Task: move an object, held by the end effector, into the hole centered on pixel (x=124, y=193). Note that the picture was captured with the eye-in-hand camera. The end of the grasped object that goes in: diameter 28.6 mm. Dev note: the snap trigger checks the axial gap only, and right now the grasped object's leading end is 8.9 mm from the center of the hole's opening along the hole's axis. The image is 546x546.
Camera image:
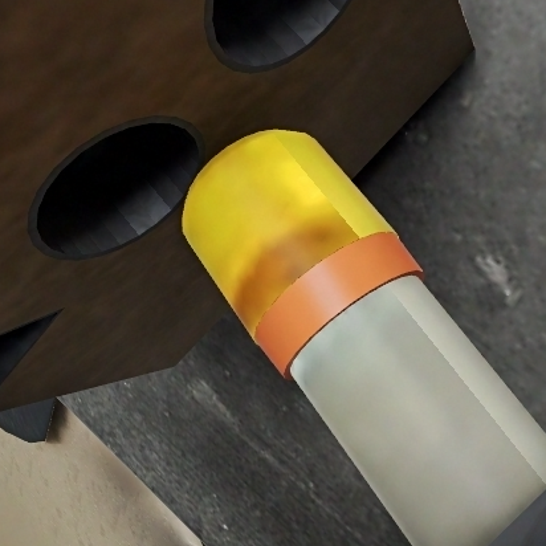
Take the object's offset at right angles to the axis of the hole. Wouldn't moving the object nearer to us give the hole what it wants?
Yes

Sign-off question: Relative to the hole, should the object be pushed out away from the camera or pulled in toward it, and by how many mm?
In toward the camera, 6.5 mm

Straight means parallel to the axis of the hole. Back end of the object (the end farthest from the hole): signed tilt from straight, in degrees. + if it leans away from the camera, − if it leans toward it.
-4°

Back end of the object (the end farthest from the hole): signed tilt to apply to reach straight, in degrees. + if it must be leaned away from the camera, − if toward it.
4°

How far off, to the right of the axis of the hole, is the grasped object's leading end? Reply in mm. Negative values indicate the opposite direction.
16.9

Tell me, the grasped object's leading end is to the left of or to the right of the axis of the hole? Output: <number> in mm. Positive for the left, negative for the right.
-16.9
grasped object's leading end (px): (245, 182)
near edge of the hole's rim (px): (79, 154)
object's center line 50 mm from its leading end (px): (421, 412)
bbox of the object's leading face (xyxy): [179, 123, 306, 232]
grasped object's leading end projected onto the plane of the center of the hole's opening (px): (214, 147)
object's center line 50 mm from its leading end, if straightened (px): (436, 400)
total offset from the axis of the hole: 18.1 mm
